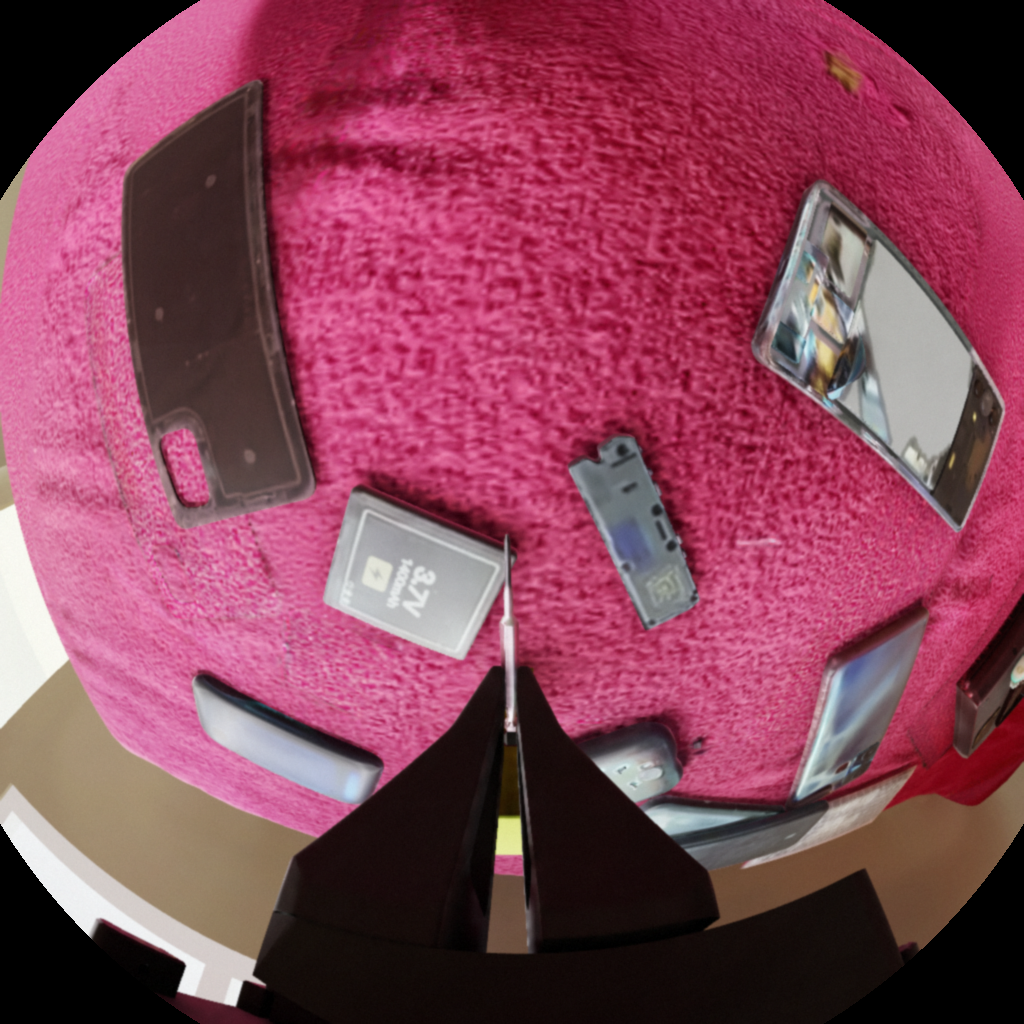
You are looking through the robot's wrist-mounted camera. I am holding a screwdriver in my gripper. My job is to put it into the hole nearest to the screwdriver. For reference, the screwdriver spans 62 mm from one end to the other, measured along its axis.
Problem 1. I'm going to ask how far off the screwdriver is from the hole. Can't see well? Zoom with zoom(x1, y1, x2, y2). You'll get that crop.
zoom(420, 610, 570, 760)
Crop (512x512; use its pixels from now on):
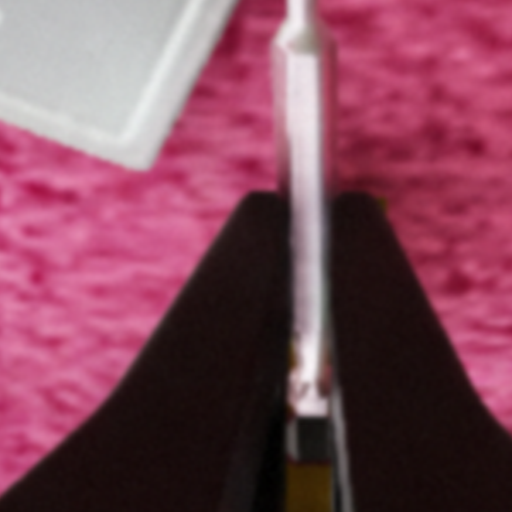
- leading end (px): (313, 401)
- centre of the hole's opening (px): (311, 438)
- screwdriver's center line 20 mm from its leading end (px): (308, 241)
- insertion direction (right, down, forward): [0.02, 0.93, 0.36]
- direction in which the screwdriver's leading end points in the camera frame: [0.02, 0.93, 0.36]

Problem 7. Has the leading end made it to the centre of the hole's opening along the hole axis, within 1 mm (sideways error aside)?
no

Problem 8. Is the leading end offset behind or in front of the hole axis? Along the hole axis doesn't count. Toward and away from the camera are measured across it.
in front

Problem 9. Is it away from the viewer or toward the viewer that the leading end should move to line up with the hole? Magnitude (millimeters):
away, 2.6 mm

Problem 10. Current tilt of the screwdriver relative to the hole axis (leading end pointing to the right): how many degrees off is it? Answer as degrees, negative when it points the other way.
0
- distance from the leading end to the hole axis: 2.6 mm
